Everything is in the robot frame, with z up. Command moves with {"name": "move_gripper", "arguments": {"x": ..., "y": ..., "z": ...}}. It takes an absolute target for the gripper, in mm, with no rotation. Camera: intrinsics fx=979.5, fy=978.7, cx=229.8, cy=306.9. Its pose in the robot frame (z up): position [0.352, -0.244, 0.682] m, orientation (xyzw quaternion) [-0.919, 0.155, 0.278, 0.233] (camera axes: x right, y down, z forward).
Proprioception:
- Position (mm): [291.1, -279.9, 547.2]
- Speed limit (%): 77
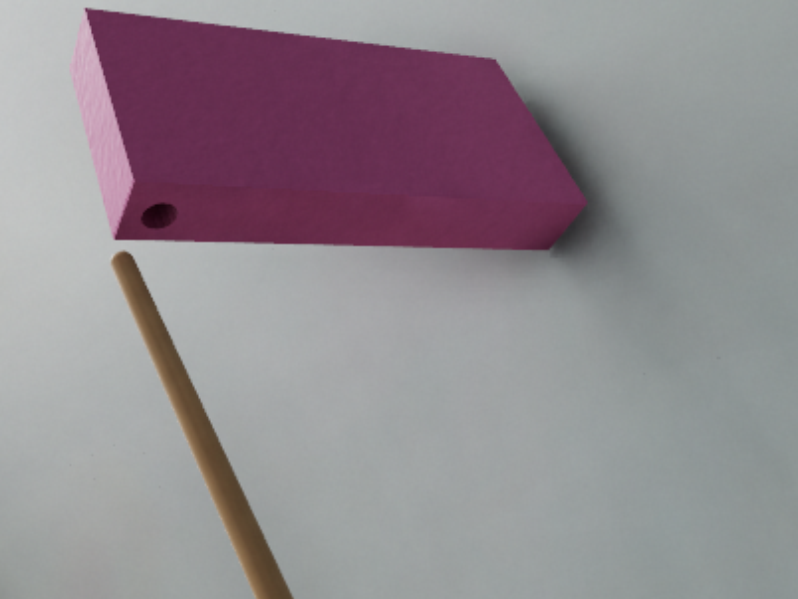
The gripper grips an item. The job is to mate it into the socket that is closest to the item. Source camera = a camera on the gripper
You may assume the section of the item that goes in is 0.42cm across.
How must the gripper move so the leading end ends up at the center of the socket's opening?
{"name": "move_gripper", "arguments": {"x": 297.4, "y": -274.4, "z": 543.6}}
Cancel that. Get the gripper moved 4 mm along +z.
{"name": "move_gripper", "arguments": {"x": 291.1, "y": -279.9, "z": 551.2}}
